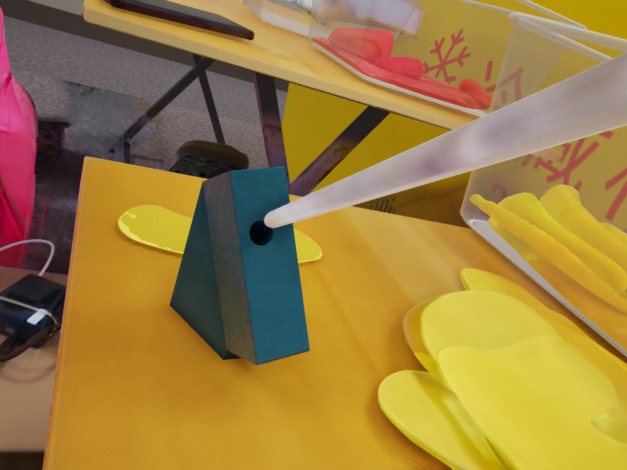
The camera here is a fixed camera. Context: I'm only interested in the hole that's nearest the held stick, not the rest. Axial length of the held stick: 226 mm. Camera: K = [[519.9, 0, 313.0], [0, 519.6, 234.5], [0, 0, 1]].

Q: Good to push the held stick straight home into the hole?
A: Not yet. Swing the held stick's back end 4.9 degrees down in the image and 2.4 degrees away from the camera, pivoting on its leading end. Shift the held stick 3 mm down in the image and 3 mm towards the camera. Then push it straight in.
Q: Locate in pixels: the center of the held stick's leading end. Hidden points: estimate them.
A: (269, 221)
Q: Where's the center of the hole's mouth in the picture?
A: (261, 233)
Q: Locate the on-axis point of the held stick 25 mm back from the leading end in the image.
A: (303, 208)
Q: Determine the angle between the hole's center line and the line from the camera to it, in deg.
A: 22.4
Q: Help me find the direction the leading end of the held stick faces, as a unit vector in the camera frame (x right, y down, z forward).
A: [-0.42, 0.10, 0.90]
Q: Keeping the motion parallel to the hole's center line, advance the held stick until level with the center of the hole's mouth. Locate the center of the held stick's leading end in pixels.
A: (268, 221)
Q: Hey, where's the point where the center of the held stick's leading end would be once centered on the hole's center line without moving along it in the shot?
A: (262, 232)
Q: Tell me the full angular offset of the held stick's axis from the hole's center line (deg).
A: 5.4
